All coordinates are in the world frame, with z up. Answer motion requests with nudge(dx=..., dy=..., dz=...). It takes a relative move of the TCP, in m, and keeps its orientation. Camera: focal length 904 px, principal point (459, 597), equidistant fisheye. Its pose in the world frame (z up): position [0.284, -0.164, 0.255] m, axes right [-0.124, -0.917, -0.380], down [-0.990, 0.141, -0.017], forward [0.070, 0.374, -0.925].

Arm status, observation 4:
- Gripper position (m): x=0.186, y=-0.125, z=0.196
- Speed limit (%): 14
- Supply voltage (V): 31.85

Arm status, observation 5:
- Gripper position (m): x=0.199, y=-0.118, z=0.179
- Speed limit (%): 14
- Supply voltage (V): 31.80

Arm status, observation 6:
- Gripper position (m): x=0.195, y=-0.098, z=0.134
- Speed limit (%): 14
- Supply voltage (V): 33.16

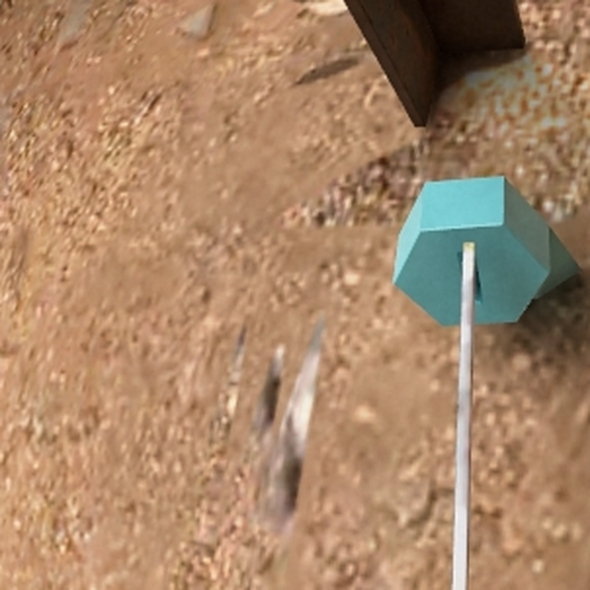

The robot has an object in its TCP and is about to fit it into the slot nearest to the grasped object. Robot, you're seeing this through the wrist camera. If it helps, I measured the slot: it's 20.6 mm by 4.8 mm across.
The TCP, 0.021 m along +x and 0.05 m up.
nudge(dx=0.021, dy=0.000, dz=0.050)
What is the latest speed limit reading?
14%
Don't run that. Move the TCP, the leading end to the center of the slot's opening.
nudge(dx=0.003, dy=0.004, dz=-0.013)
